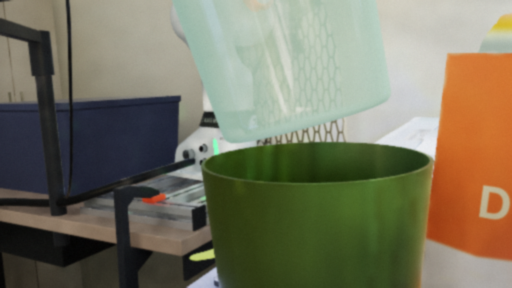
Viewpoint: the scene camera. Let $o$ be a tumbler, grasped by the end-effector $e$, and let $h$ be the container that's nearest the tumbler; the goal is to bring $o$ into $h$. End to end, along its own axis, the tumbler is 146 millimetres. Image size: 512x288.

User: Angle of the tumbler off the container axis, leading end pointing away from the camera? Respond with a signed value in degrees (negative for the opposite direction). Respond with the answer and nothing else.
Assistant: -2
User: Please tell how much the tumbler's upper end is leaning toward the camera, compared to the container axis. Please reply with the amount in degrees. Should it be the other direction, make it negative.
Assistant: -2
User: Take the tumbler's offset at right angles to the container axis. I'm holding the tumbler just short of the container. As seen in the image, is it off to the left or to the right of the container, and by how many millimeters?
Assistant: To the left, 2 mm
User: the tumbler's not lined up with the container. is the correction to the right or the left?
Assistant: to the right
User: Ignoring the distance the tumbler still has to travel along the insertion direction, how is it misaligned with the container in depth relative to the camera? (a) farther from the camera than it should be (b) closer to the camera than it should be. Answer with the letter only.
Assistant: b
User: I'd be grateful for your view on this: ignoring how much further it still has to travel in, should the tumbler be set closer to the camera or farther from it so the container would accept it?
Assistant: farther
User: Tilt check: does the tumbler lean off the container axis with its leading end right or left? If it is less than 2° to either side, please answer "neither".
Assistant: right
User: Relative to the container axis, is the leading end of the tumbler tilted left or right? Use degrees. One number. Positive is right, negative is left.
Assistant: 13
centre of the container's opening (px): (313, 158)
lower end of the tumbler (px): (307, 122)
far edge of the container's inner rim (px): (312, 142)
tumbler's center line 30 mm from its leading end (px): (281, 28)
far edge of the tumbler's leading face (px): (308, 117)
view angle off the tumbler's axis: 86°
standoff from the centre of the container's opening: 14 mm
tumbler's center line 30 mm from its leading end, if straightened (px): (304, 24)
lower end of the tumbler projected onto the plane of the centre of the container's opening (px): (308, 165)
